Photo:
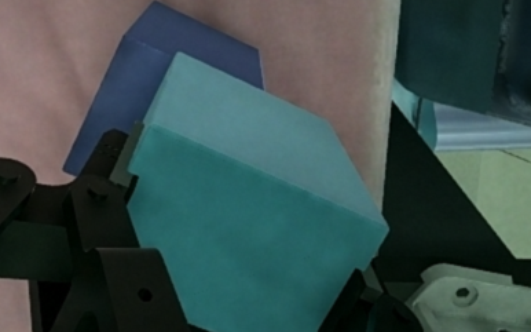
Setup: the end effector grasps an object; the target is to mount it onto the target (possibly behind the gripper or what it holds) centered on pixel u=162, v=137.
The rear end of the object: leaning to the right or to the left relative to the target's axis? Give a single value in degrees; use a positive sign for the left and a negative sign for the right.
-1
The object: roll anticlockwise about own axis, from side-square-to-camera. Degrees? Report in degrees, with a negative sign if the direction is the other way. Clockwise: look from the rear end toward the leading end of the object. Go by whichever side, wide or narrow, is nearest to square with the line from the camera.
-25
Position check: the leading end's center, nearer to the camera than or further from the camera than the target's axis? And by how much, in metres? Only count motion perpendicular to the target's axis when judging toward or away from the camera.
0.0009 m further
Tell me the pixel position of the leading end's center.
(217, 157)
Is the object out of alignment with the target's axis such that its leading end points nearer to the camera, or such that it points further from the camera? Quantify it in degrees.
4° further
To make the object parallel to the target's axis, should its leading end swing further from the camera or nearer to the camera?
nearer
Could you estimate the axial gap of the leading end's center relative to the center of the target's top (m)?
0.0063
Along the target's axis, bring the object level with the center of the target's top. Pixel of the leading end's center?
(218, 149)
